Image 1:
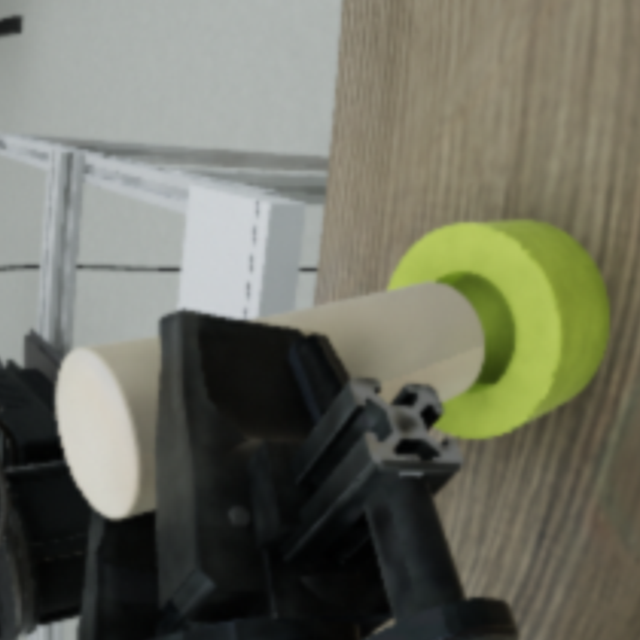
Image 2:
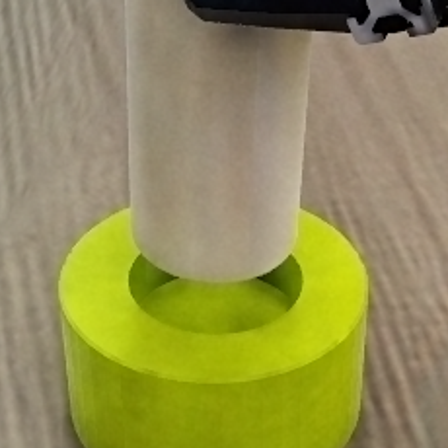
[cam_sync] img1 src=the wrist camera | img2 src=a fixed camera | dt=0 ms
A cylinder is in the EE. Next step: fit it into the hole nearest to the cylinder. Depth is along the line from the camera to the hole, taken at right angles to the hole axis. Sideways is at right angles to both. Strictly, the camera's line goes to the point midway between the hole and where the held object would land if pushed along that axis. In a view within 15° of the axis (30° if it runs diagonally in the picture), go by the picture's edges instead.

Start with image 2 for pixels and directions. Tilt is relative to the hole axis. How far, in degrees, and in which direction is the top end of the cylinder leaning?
2° to the right

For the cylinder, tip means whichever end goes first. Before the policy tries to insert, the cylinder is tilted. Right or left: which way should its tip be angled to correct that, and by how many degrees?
Right, 2 degrees
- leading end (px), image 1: (435, 340)
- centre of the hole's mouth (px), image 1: (462, 333)
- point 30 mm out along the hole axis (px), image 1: (385, 351)
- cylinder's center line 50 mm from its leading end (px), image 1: (280, 389)
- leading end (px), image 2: (214, 231)
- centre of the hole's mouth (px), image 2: (216, 278)
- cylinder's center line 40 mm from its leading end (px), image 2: (219, 41)
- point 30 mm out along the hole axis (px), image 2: (214, 142)
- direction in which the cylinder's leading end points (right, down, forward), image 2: [-0.17, 0.71, 0.68]
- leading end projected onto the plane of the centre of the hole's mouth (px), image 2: (215, 279)
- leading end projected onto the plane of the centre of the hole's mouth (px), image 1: (461, 334)
